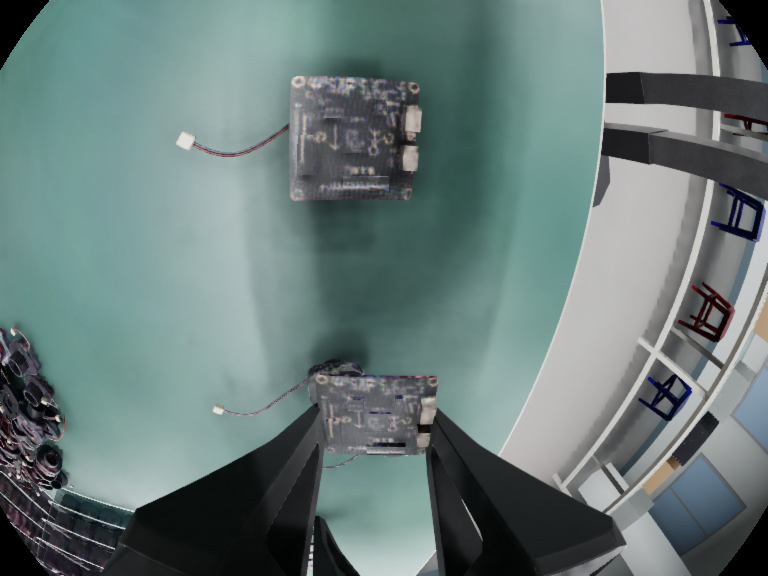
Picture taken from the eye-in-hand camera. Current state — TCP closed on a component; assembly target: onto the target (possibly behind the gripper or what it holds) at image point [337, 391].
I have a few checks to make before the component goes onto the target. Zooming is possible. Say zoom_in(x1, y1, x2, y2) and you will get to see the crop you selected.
zoom_in(250, 220, 510, 480)
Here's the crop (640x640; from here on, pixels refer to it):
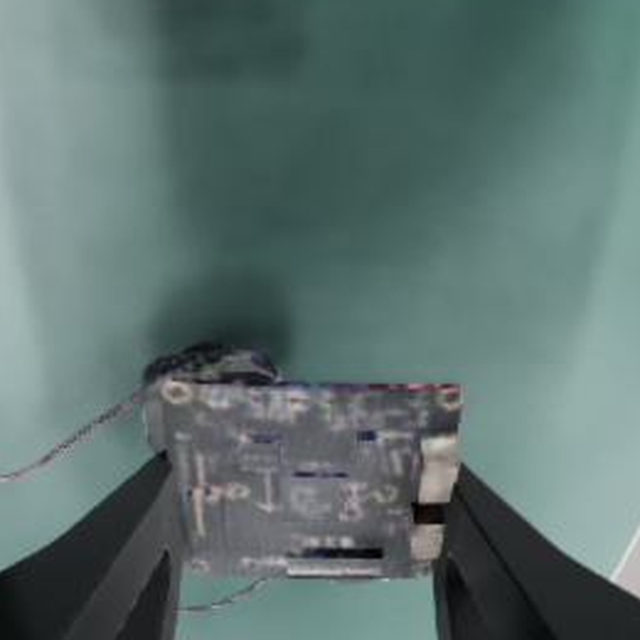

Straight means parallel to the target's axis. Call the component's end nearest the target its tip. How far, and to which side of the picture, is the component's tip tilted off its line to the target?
11° to the right

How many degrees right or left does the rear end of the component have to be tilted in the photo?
11° right.

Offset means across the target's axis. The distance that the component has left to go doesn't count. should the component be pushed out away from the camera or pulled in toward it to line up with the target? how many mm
pushed out away from the camera, 12 mm

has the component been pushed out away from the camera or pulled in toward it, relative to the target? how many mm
pulled in toward the camera, 12 mm

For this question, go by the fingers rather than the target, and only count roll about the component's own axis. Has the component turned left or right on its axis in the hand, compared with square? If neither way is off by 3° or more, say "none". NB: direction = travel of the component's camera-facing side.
none

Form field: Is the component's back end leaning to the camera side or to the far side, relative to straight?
The back end leans 7° to the camera side.

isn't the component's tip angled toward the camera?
no
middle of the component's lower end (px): (309, 485)
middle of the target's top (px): (214, 422)
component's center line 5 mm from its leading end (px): (309, 511)
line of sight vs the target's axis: 45°
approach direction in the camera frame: [-0.22, -0.43, 0.87]

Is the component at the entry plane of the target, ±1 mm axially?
no
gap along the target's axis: 28 mm
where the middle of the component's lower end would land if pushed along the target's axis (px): (275, 358)
